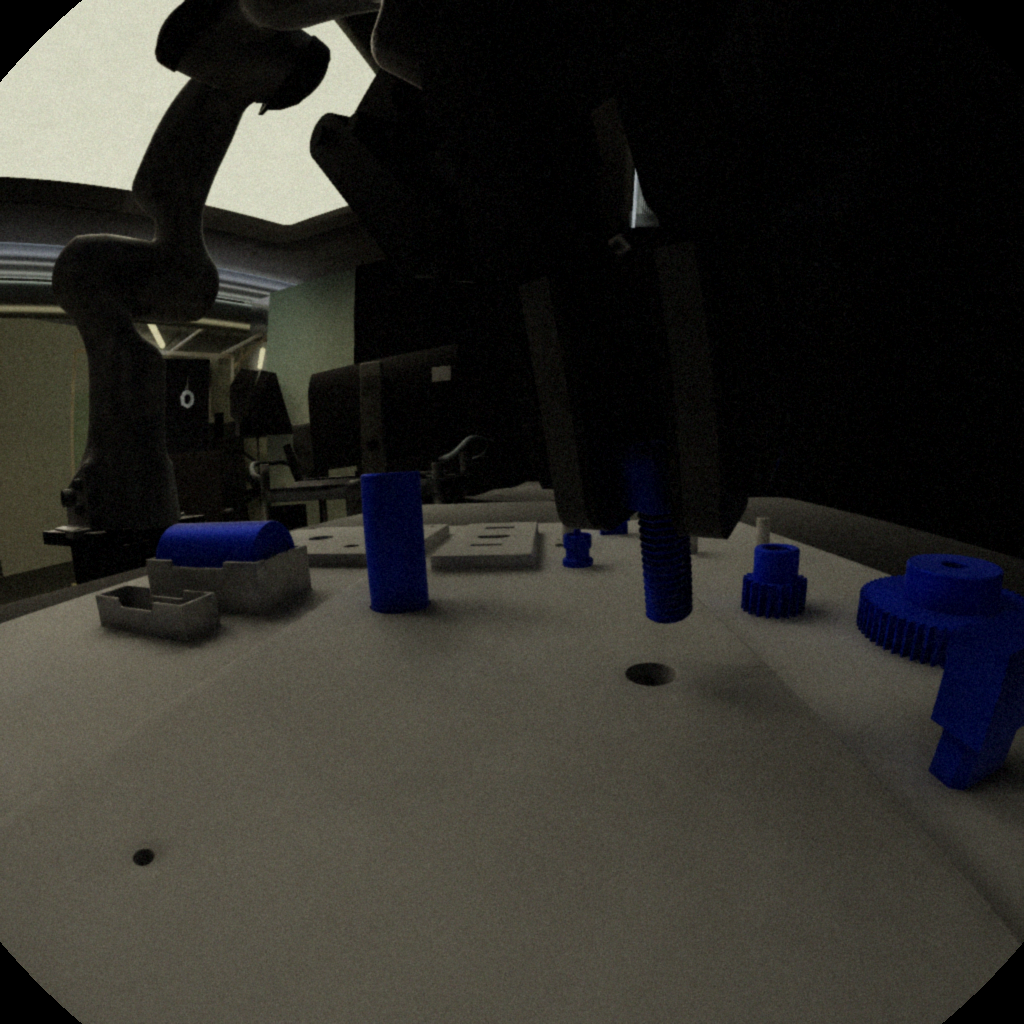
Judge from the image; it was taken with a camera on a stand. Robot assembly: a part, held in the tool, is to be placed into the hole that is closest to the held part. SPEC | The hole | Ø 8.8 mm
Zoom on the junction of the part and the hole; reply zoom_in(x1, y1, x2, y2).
zoom_in(540, 420, 860, 740)
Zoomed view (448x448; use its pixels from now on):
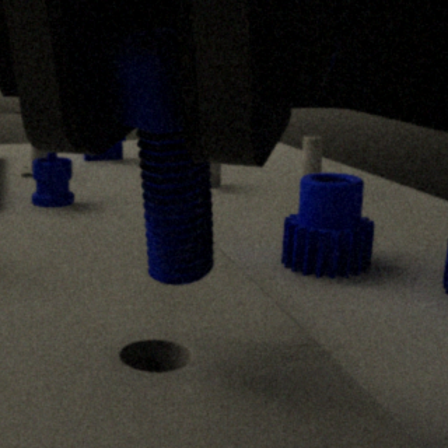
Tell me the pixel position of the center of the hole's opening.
(156,354)
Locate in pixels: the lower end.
(181,267)
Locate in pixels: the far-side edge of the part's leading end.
(180,250)
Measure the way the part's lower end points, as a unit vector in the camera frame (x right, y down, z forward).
[0.19, 0.93, 0.30]
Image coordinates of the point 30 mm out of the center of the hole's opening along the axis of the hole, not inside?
(162,113)
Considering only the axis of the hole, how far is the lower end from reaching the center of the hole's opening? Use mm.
11 mm
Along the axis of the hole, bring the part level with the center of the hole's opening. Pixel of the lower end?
(176,346)
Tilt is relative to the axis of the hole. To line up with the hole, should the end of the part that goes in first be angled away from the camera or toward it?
toward
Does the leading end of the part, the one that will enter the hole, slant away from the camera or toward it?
away
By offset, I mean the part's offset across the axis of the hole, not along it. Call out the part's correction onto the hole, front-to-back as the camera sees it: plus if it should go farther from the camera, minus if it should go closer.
-2 mm
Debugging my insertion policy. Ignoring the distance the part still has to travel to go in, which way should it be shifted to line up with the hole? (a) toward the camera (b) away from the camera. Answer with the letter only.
a
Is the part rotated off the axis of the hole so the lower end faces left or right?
right
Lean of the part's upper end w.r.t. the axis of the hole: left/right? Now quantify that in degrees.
5° left
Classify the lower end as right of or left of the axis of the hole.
right
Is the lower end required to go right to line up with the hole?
no
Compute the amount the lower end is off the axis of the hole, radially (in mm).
4
